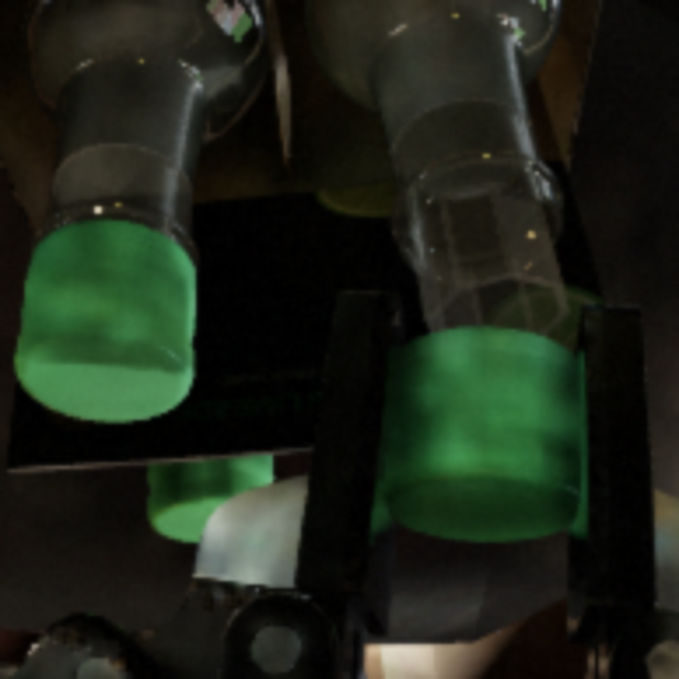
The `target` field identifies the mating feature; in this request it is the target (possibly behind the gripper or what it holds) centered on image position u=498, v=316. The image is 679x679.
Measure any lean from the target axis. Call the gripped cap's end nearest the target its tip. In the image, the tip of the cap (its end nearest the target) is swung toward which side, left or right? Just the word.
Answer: right

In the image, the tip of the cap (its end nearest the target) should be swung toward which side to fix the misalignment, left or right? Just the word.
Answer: left

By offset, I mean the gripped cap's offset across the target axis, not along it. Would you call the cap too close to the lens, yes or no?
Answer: Yes

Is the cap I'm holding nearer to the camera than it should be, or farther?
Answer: It's nearer than it should be.
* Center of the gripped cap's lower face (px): (486, 376)
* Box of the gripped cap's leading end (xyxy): [389, 325, 585, 418]
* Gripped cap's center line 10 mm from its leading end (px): (484, 448)
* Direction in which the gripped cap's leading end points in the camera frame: [0.02, -0.83, 0.56]
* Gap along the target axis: 9.8 mm
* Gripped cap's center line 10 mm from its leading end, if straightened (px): (500, 446)
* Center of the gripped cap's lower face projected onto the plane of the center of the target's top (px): (474, 313)
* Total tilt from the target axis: 12 deg
